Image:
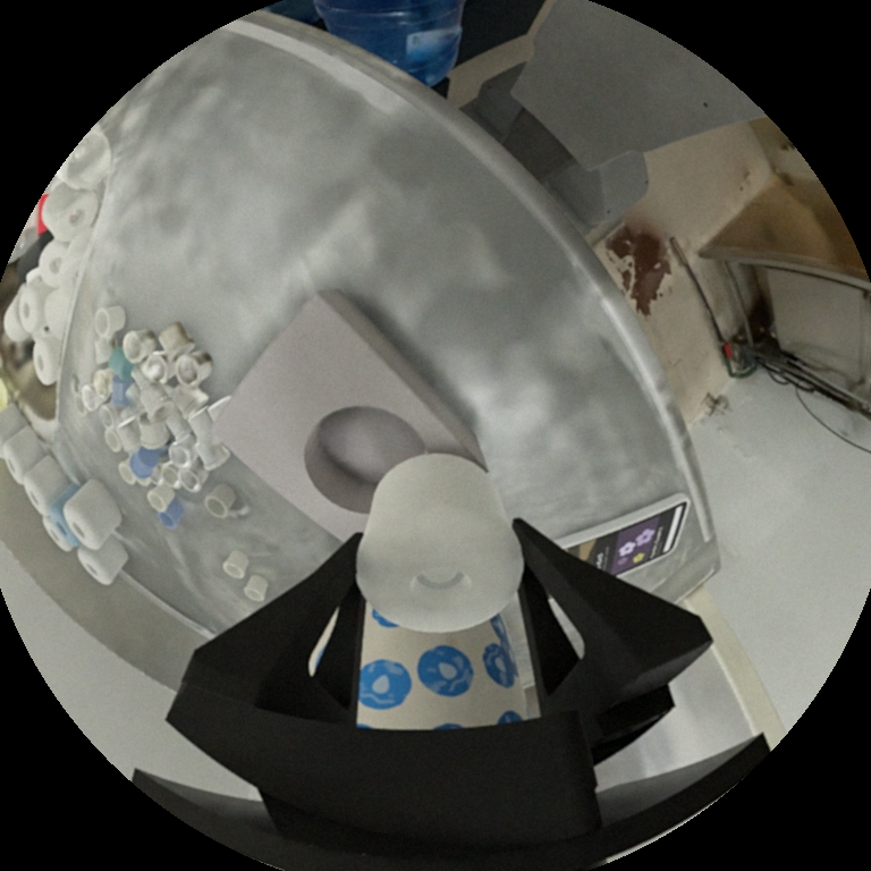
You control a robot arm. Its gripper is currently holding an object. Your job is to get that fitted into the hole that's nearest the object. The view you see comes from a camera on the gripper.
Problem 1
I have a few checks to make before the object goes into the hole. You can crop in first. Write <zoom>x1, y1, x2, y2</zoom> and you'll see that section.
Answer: <zoom>200, 330, 600, 730</zoom>
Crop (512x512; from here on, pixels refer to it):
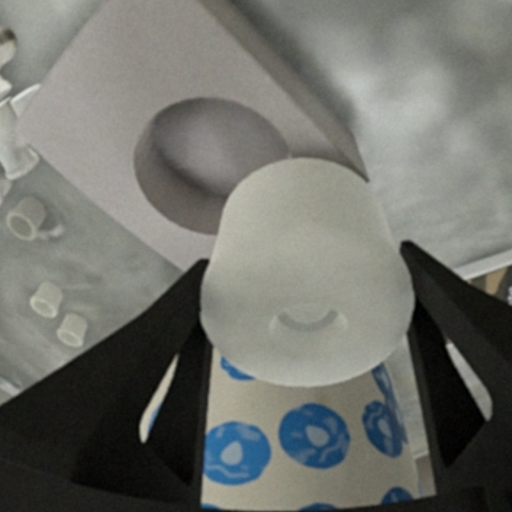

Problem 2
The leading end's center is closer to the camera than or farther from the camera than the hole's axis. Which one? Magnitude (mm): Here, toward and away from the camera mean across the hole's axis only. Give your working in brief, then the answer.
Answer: Leading end at (303, 233), hole at (211, 173)
Gap along the axis ≈ 15.2 mm
Pushed straight in, it lands at (300, 207)
Its miss has a component of 27.2 px farther from the camera
Scale that way ≈ 2.21 px/mm
Offset = 27.2 / 2.21 = 12.3 mm
So: 12.3 mm farther

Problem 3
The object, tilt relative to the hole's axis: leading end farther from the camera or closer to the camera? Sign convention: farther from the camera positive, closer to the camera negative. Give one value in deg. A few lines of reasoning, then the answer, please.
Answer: If it were straight, the object would be seen about 41° from end-on
It's seen about 33° from end-on
Its rear end leans 41 - 33 = 8° closer to the camera, so its leading end points farther from the camera
So: 8

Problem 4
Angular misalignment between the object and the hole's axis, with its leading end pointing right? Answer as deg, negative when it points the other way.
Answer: 2

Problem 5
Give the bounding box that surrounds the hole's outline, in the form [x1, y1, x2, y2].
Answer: [133, 97, 294, 236]

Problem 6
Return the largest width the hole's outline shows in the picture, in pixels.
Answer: 162

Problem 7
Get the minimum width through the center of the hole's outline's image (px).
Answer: 136

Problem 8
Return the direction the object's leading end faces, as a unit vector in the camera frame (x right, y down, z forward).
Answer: [-0.03, -0.32, 0.95]
